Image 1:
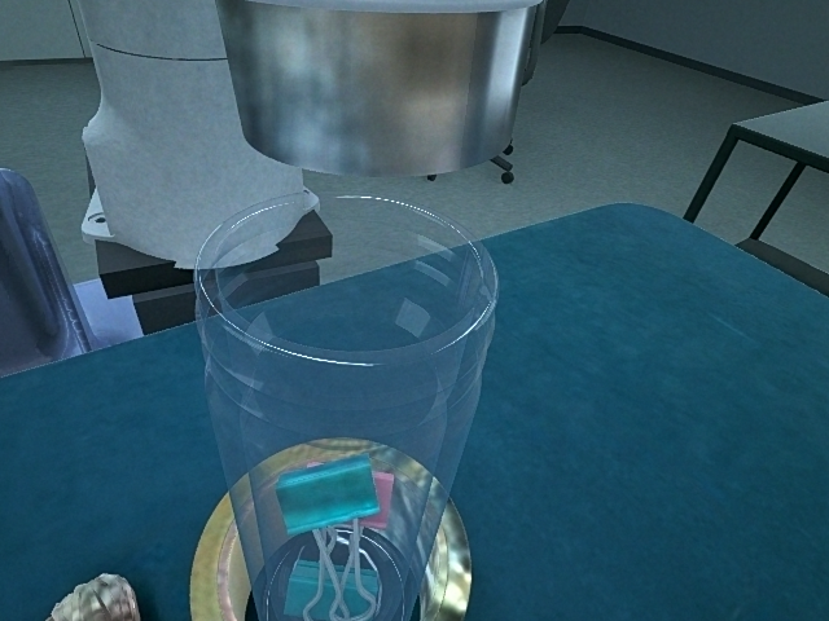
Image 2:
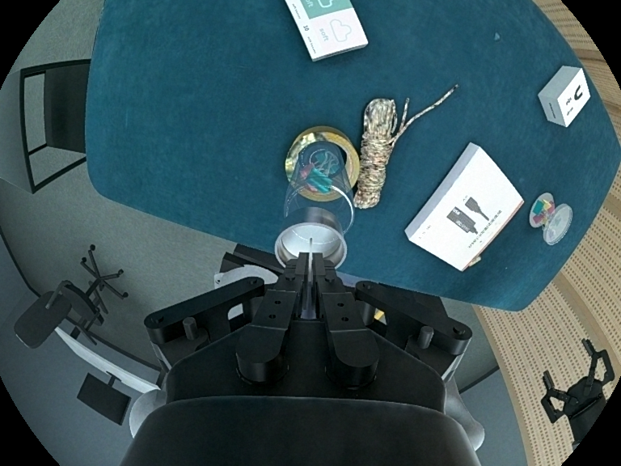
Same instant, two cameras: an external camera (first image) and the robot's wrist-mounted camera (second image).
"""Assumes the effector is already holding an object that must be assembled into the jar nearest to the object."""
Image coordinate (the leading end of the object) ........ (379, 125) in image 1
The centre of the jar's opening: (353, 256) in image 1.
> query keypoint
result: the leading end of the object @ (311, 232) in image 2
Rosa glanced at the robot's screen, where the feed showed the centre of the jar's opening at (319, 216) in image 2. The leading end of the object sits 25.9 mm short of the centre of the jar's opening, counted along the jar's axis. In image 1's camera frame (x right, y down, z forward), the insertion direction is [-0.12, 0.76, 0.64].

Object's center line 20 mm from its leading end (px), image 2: (310, 250)
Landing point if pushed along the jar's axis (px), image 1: (370, 246)
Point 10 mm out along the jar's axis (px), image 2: (319, 222)
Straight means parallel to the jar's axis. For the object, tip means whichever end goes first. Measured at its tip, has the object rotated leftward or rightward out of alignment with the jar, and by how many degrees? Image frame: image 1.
Rightward, 4°
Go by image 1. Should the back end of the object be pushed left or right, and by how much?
Right, 4°
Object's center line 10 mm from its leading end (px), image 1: (379, 65)
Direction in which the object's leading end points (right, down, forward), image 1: [-0.04, 0.79, 0.61]
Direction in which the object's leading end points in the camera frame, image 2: [0.02, -0.62, 0.78]
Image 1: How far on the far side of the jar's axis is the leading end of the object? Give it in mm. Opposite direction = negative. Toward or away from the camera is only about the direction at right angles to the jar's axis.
+4.5
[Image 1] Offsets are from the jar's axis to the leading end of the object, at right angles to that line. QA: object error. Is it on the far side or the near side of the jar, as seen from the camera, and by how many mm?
Far side, 4.5 mm
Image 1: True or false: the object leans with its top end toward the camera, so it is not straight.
False
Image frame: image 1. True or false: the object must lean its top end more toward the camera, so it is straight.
True
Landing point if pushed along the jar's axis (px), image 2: (312, 216)
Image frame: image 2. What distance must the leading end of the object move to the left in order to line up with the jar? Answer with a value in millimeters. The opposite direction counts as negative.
-5.6
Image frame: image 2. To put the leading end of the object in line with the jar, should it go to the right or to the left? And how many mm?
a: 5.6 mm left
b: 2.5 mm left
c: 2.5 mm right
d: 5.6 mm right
d
